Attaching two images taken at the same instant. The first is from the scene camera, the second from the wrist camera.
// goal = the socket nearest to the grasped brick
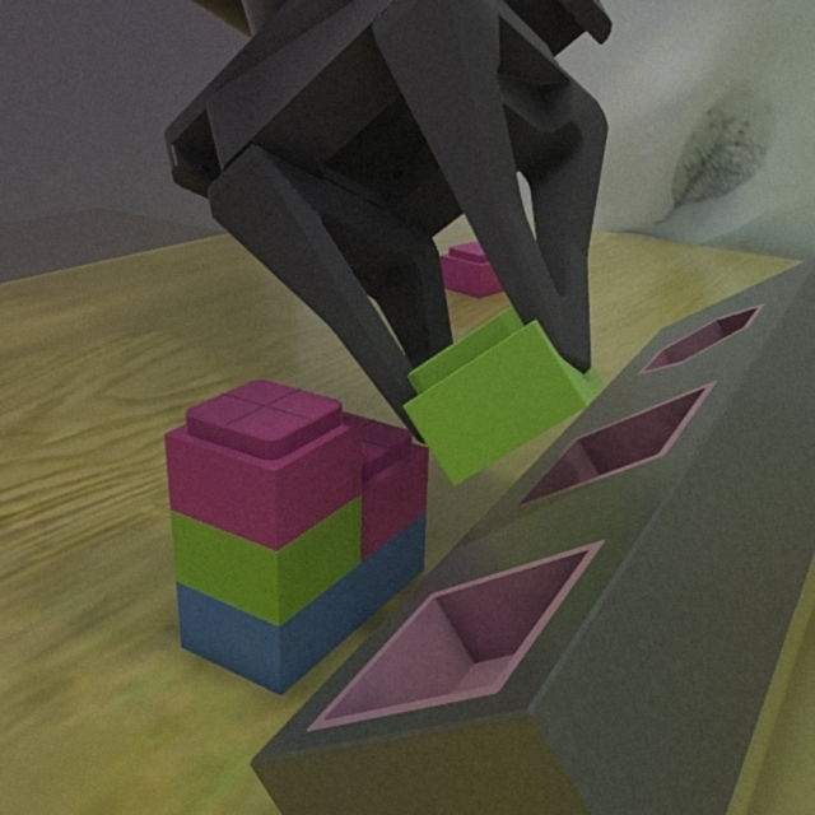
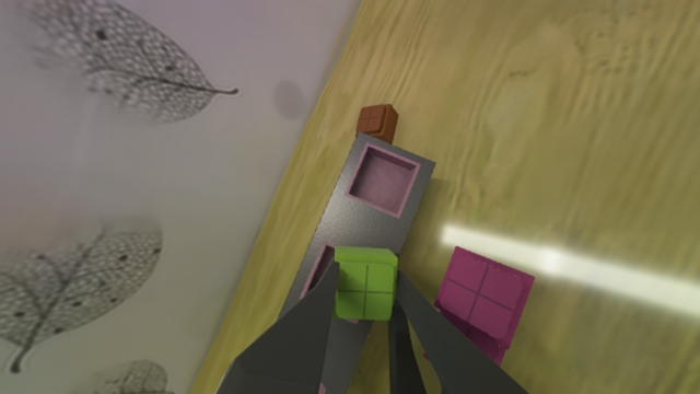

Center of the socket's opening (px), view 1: [612, 445]
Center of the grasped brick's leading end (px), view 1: [532, 432]
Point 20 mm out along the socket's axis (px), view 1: [566, 366]
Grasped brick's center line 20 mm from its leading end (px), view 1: [482, 353]
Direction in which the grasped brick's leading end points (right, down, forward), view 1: [0.53, 0.85, -0.03]
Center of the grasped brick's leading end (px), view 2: [360, 274]
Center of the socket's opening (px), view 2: [340, 281]
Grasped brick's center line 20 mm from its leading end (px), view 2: [364, 288]
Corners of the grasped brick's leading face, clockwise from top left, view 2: [335, 245], [389, 249], [385, 303], [331, 300]
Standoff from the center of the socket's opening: 12.0 mm
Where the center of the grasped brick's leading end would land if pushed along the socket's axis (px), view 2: [359, 270]
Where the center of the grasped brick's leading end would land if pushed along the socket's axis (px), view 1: [561, 480]
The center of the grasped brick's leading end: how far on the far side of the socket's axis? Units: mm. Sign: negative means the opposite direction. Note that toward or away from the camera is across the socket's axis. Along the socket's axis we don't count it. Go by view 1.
-5.1
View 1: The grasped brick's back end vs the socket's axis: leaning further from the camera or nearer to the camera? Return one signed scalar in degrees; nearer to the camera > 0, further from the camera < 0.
-6
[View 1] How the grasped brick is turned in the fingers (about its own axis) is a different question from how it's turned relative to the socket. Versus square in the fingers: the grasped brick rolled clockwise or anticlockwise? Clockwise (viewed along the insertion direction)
Anticlockwise
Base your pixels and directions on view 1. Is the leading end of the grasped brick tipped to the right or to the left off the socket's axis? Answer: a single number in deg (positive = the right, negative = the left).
2
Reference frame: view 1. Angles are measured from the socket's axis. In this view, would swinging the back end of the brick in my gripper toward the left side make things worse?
Yes
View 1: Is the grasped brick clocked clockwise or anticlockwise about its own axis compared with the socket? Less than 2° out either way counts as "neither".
Anticlockwise
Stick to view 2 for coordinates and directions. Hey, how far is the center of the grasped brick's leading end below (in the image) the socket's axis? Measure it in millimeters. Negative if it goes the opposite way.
-7.0
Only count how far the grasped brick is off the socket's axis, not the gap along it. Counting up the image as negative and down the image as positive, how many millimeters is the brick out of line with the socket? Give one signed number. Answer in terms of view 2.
-7.0 mm
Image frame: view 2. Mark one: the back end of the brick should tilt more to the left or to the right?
left
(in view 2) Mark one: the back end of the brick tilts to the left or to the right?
right
